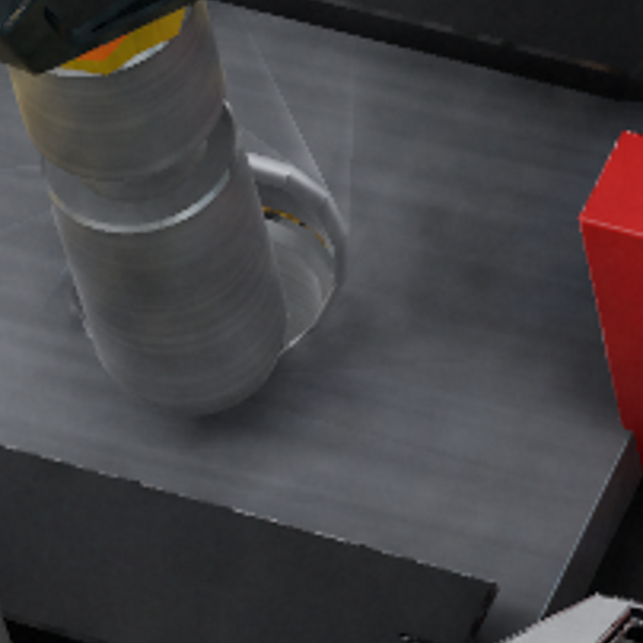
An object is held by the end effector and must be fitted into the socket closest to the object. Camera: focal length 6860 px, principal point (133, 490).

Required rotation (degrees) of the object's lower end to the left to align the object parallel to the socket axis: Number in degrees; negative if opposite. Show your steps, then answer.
Lower end at (199, 351)
30 mm back along its center line: (109, 45)
If it were straight, that would be at (111, 49)
The difference has a component of 1.5 px to the left
At about 17.38 px/mm, that's 1.5 / 17.38 = 0.1 mm
Its top leans asin(0.1 / 30) = 0° that way
Final answer: 0
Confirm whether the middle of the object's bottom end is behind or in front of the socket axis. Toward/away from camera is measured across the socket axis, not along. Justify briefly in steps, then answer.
Lower end at (199, 351), socket at (209, 264)
Gap along the axis ≈ 1.7 mm
Pushed straight in, it lands at (203, 367)
Its miss has a component of 97.4 px toward the viewer
Scale that way ≈ 12.93 px/mm
Offset = 97.4 / 12.93 = 7.5 mm
Final answer: In front
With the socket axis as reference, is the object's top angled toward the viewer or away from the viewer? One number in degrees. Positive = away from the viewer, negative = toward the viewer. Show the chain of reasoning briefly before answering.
Lower end at (199, 351)
30 mm back along its center line: (109, 45)
If it were straight, that would be at (111, 49)
The difference has a component of 5.0 px away from the viewer
At about 13.41 px/mm, that's 5.0 / 13.41 = 0.4 mm
Its top leans asin(0.4 / 30) = 1° that way, so its lower end points toward the viewer
Final answer: 1
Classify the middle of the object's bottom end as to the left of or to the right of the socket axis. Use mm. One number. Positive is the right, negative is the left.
-2.1
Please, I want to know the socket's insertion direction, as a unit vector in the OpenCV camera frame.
[0.18, 0.56, 0.81]
